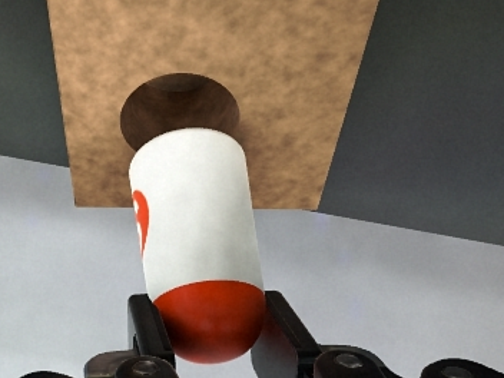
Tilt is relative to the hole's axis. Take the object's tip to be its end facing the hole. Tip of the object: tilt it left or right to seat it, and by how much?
Right by 6°

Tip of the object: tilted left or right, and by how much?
Left by 6°

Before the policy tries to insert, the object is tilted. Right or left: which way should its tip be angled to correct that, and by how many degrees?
Right, 6 degrees

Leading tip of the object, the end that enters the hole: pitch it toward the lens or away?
Away

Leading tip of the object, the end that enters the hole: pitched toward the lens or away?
Toward the lens

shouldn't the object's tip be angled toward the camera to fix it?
no

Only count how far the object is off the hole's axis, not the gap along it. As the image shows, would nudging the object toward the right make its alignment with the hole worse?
Yes

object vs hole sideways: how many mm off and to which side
1.7 mm, right

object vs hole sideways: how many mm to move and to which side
1.7 mm, left

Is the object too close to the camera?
No.

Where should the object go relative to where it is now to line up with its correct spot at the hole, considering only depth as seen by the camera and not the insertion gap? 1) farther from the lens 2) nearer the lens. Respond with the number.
2
